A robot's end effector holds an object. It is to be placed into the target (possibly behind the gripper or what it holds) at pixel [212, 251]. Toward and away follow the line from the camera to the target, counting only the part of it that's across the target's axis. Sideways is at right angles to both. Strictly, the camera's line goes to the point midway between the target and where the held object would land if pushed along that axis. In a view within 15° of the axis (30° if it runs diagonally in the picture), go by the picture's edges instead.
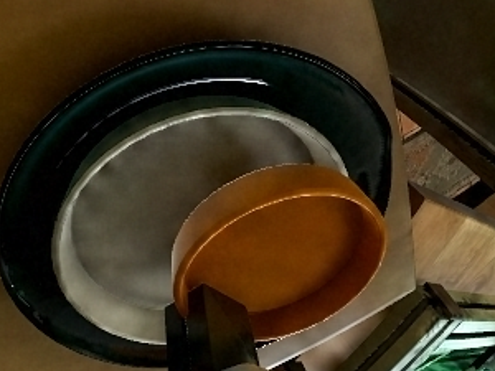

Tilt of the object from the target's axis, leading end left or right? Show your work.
Leading end at (273, 248)
10 mm back along its center line: (284, 274)
If it were straight, that would be at (287, 273)
The difference has a component of 2.4 px left
At about 3.76 px/mm, that's 2.4 / 3.76 = 0.6 mm
Its rear end leans asin(0.6 / 10) = 3° that way, so its leading end points right
Final answer: Right
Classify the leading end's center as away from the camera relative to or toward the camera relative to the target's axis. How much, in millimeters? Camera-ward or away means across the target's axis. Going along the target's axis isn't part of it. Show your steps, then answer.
Leading end at (273, 248), target at (212, 251)
Gap along the axis ≈ 10.3 mm
Pushed straight in, it lands at (261, 225)
Its miss has a component of 3.5 px toward the camera
Scale that way ≈ 2.28 px/mm
Offset = 3.5 / 2.28 = 1.5 mm
Final answer: 1.5 mm toward
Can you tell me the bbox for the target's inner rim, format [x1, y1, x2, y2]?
[61, 115, 345, 337]
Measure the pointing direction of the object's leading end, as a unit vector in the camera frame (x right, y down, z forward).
[-0.17, -0.57, 0.80]
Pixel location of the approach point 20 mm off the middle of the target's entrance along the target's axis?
(231, 301)
